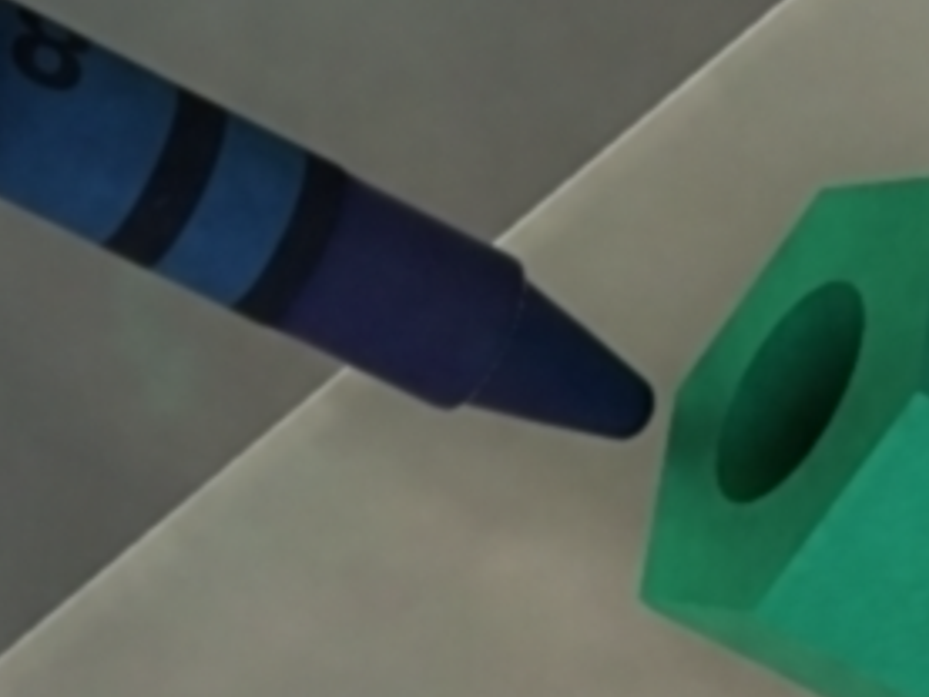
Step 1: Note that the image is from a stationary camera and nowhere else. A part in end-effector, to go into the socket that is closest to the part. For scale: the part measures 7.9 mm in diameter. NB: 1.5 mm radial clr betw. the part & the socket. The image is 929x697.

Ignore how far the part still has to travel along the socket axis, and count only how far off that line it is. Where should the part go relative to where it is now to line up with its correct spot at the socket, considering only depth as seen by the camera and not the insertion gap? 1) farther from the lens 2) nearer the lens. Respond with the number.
2
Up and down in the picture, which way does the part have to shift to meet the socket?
Up
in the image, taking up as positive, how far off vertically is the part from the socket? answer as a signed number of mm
-4.0 mm
